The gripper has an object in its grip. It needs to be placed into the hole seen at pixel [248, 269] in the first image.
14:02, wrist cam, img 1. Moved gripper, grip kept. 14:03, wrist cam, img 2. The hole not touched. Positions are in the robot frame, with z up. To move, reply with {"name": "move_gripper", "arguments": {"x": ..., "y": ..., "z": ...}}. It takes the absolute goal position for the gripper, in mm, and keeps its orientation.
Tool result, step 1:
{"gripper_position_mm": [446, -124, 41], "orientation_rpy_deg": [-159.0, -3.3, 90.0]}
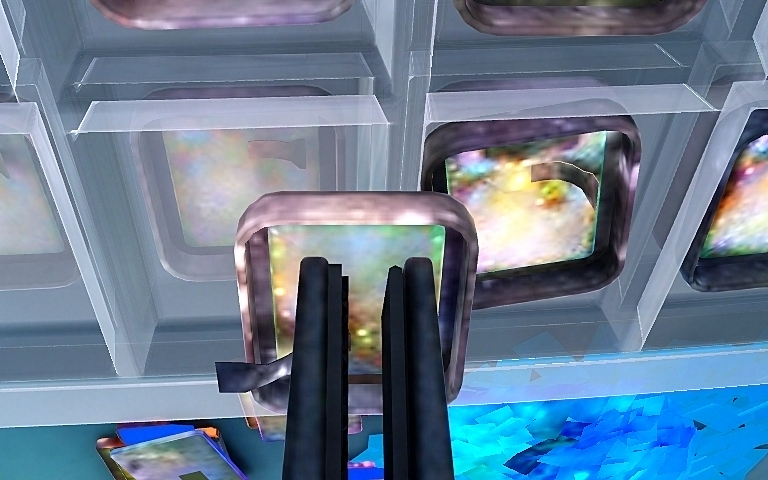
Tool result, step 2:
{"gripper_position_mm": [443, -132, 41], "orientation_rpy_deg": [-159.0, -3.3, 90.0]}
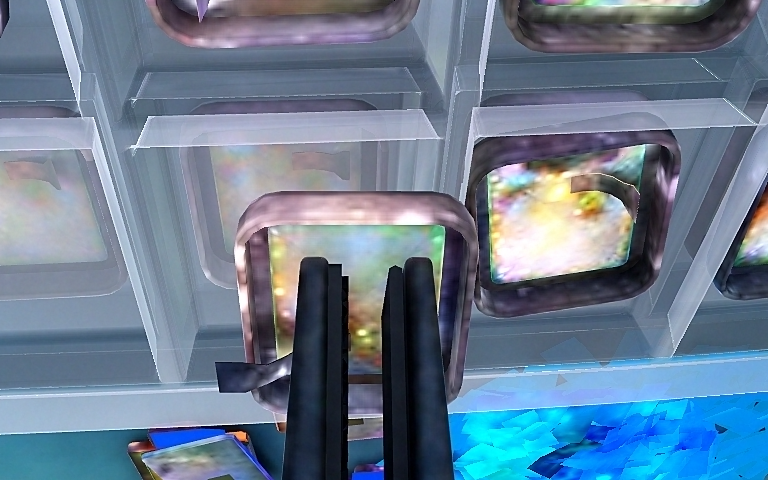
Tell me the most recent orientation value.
[-159.0, -3.3, 90.0]
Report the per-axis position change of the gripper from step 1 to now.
[-3, -8, 0]
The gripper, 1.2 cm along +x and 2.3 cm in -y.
{"name": "move_gripper", "arguments": {"x": 455, "y": -155, "z": 41}}
